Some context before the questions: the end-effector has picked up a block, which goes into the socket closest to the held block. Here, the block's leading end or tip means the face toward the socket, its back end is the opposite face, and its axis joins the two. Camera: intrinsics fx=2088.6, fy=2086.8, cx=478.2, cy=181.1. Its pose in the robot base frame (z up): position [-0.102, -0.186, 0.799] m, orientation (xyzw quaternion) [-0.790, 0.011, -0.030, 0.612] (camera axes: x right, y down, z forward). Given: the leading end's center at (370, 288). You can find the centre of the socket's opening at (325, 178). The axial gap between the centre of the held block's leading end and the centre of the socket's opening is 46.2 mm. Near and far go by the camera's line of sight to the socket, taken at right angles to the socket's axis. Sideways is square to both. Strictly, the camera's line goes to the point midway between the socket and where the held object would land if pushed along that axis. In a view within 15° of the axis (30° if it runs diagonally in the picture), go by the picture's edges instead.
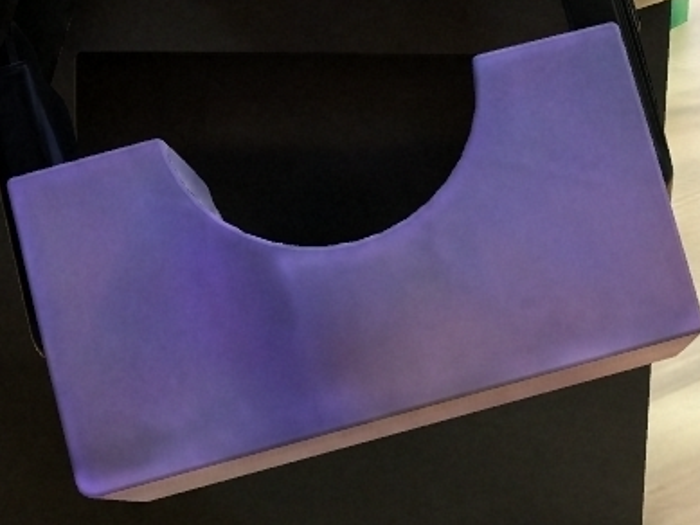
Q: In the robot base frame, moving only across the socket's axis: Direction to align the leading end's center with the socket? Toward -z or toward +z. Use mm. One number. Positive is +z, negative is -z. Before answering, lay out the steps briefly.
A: Move to the right ≈ 0.0 mm, along [0.91, 0.11, 0.39]
Move further from the camera ≈ -3.7 mm, along [0.39, 0.05, -0.92]
z: 0.0 × 0.39 + -3.7 × -0.92 = 3.4 mm
Final answer: +3.4
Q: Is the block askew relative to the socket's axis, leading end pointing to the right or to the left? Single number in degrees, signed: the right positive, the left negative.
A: +2
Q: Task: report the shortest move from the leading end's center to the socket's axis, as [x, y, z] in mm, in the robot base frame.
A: [-1.4, -0.2, 3.4]
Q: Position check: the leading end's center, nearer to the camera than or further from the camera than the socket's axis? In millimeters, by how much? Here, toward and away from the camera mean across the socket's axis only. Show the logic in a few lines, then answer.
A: Leading end at (370, 288), socket at (325, 178)
Gap along the axis ≈ 46.2 mm
Pushed straight in, it lands at (333, 199)
Its miss has a component of 22.7 px further from the camera
Scale that way ≈ 6.16 px/mm
Offset = 22.7 / 6.16 = 3.7 mm
Final answer: 3.7 mm further
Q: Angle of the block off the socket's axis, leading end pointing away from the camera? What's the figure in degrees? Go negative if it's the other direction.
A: +26
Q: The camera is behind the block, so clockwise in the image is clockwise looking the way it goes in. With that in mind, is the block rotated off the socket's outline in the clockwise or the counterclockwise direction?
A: It's rotated off in the counterclockwise direction.
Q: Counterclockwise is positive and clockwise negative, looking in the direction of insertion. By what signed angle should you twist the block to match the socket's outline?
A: -15°
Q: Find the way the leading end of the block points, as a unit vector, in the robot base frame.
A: [0.09, 0.92, -0.39]
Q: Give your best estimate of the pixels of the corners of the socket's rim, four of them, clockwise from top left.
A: (72, 51), (572, 51), (561, 297), (76, 308)
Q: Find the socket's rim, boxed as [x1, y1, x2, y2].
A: [72, 51, 572, 308]
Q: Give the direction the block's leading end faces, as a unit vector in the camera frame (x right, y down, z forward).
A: [0.03, 0.15, 0.99]
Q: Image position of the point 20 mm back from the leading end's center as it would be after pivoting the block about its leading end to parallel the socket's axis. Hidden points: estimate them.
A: (390, 335)
